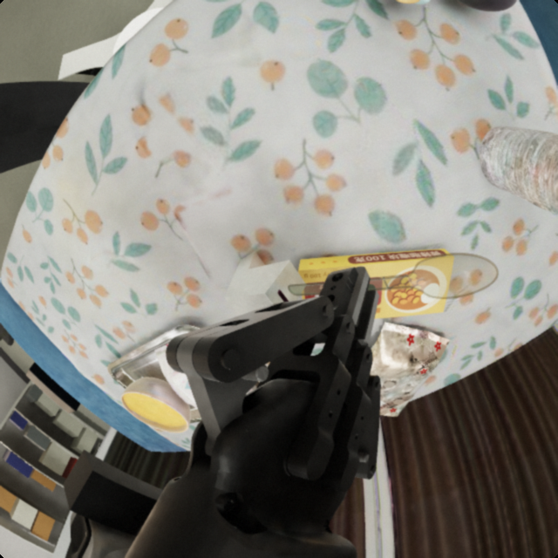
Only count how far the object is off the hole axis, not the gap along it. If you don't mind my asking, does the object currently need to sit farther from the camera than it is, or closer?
closer

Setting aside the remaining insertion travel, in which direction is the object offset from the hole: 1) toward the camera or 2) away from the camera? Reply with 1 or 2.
2

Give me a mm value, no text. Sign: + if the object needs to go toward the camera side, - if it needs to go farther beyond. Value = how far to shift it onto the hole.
5.8

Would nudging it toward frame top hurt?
Yes
